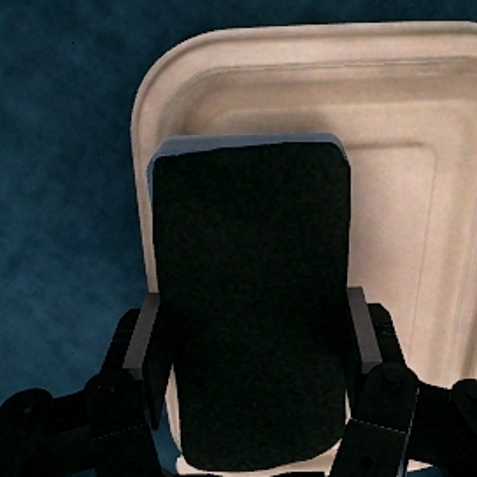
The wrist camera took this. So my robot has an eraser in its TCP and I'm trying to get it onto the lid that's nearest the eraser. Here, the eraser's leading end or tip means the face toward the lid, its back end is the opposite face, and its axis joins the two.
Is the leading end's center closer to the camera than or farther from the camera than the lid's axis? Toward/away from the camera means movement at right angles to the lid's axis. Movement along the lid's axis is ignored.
Closer

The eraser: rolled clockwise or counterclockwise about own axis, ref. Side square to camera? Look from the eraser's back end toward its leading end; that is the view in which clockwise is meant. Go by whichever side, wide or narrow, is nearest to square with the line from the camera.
Counterclockwise

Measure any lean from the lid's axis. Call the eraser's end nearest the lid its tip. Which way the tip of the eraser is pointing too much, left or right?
It points too much to the right.

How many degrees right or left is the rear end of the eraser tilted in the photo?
3° left.

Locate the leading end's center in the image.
(256, 288)

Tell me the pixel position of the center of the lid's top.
(336, 307)

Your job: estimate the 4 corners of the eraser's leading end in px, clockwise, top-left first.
(155, 135), (343, 130), (332, 406), (190, 408)

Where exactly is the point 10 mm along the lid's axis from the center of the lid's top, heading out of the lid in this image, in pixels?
(341, 325)

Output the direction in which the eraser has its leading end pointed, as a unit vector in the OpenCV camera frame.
[0.01, -0.48, 0.88]

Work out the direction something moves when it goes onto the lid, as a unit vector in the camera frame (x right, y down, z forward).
[-0.04, -0.48, 0.87]

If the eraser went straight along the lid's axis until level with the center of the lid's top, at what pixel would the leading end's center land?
(255, 285)

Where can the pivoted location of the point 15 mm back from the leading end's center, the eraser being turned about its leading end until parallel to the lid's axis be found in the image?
(257, 316)
